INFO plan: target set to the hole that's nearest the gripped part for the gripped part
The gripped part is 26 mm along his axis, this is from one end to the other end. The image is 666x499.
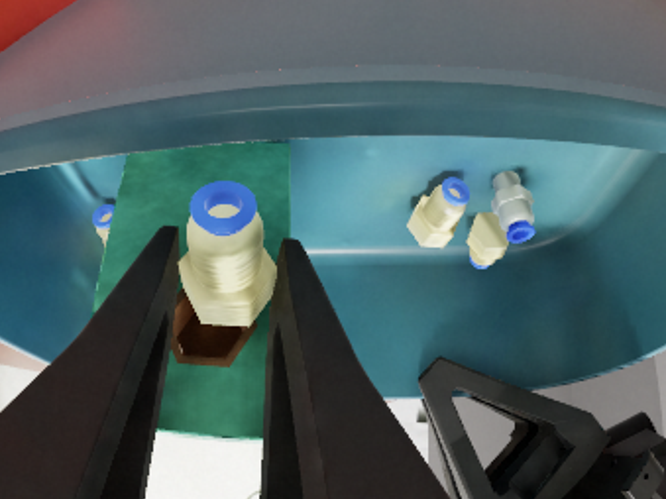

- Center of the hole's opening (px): (207, 322)
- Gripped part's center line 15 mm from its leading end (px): (225, 245)
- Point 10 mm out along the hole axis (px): (203, 308)
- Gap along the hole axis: 20 mm
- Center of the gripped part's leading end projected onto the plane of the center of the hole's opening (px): (231, 322)
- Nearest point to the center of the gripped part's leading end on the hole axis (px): (199, 291)
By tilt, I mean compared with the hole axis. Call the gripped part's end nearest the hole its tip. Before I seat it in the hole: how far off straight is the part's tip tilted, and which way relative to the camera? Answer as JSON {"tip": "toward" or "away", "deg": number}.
{"tip": "toward", "deg": 10}
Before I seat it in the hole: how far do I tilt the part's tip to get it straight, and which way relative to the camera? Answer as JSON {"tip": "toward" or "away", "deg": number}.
{"tip": "away", "deg": 10}
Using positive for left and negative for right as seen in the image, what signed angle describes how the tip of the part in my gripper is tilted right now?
2°
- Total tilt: 10 deg
